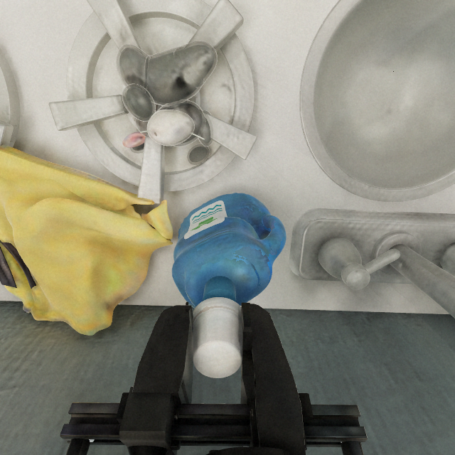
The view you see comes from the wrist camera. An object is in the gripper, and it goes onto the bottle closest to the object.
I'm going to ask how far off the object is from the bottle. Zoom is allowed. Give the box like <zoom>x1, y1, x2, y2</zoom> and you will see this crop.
<zoom>140, 250, 270, 380</zoom>
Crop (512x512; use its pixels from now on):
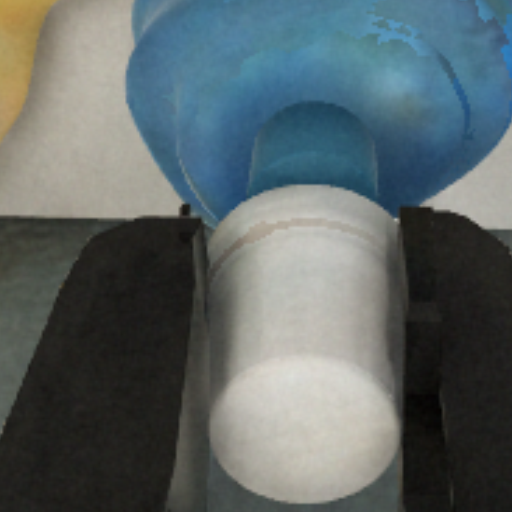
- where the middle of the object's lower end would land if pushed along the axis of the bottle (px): (309, 264)
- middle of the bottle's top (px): (312, 211)
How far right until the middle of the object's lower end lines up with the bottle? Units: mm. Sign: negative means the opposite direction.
0.0
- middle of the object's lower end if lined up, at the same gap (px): (311, 218)
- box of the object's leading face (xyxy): [202, 181, 416, 355]
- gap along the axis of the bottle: 1.5 mm
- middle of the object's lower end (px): (309, 271)
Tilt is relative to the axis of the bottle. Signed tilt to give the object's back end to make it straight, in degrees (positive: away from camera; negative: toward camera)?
-3°
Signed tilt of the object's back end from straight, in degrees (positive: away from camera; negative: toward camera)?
+3°
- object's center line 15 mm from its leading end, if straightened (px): (305, 361)
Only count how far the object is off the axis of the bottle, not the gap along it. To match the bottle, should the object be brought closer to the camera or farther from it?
Closer
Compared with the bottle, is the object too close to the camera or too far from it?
Too far
